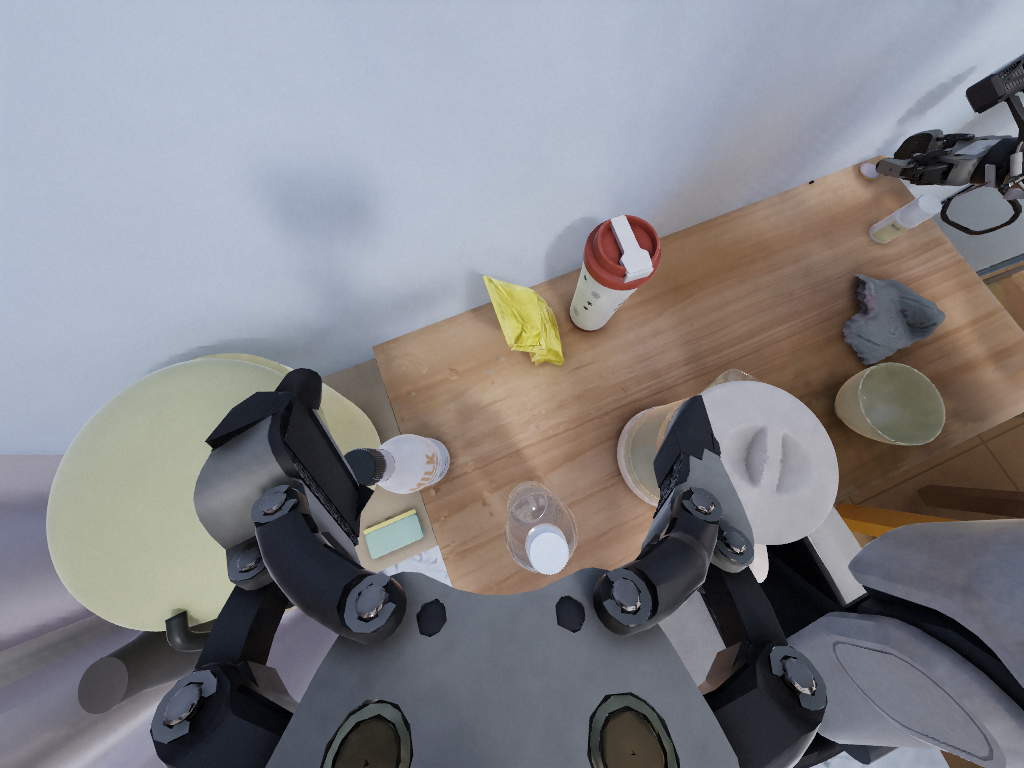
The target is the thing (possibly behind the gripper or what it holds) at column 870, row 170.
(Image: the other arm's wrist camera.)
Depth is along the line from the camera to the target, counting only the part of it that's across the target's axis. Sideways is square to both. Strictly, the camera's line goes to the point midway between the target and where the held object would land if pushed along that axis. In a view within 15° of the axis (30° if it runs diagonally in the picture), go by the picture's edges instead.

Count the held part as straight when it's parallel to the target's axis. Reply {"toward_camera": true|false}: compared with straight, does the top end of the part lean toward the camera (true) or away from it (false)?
{"toward_camera": false}
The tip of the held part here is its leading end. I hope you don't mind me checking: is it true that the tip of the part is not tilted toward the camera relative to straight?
No
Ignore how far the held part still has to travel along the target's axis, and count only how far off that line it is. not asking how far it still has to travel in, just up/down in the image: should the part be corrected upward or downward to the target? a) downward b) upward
b
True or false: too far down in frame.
True
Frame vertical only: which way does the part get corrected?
Toward the top
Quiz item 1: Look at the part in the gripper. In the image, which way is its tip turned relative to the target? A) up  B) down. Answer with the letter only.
A
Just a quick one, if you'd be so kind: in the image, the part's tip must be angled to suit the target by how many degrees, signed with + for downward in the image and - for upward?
+16°
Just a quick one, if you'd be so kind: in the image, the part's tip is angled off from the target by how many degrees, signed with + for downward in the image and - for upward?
-16°
